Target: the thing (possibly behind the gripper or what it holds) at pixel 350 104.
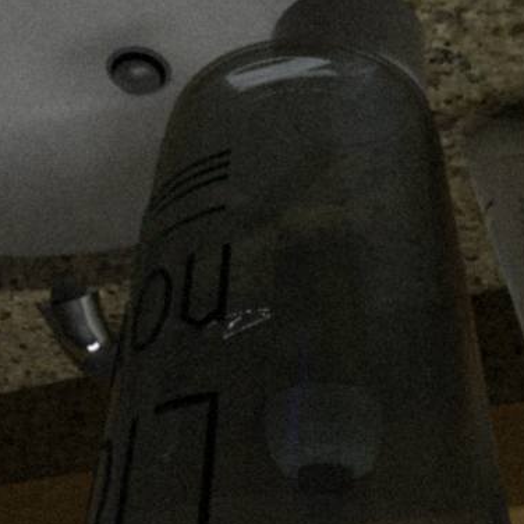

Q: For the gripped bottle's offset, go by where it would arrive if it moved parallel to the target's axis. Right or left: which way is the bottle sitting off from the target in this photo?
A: left
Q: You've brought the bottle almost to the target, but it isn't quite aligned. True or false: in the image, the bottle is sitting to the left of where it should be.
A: True
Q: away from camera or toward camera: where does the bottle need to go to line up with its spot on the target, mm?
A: away from camera, 3 mm
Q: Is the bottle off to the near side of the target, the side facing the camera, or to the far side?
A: near
